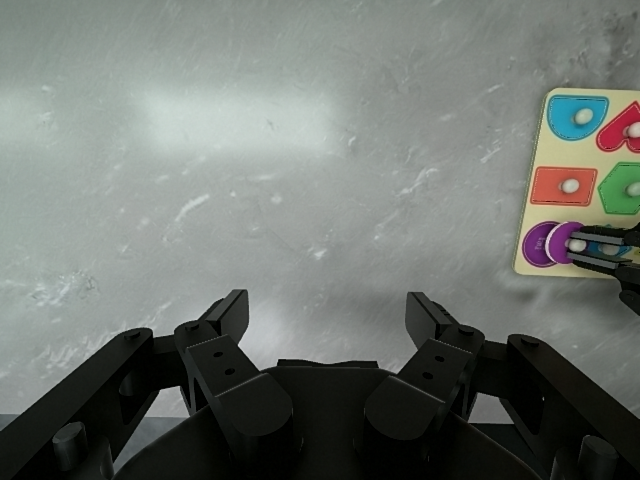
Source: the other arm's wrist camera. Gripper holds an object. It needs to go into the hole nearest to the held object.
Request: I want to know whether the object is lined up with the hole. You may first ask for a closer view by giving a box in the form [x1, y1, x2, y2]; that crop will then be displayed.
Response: [480, 190, 600, 310]
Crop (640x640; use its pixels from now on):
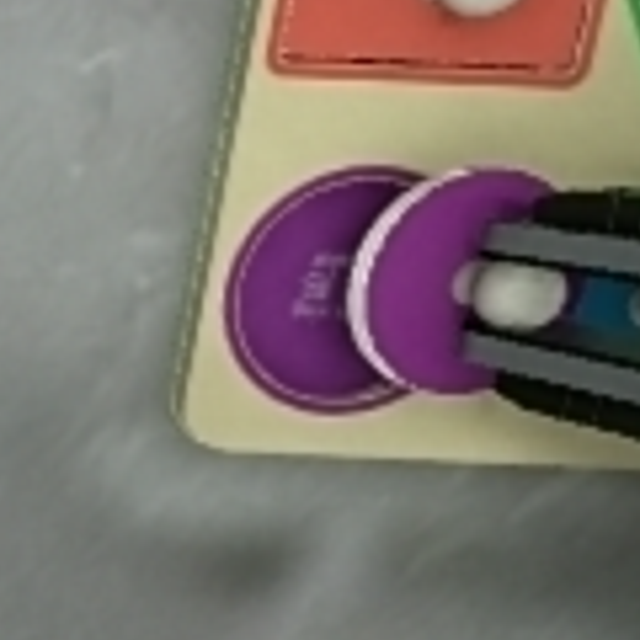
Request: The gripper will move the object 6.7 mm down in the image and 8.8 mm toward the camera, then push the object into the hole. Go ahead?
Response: Not yet. Swing the object's back end 4° toward the camera, pivoting on its leading end. Then make that move, and slide it straight in.
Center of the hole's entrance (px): (354, 292)
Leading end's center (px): (459, 280)
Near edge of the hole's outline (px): (245, 266)
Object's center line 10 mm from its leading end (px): (513, 291)
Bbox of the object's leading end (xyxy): [347, 166, 569, 389]
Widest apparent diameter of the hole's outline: 241 px
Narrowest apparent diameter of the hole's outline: 205 px
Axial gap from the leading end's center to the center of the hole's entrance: 10.1 mm
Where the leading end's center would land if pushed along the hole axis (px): (411, 269)
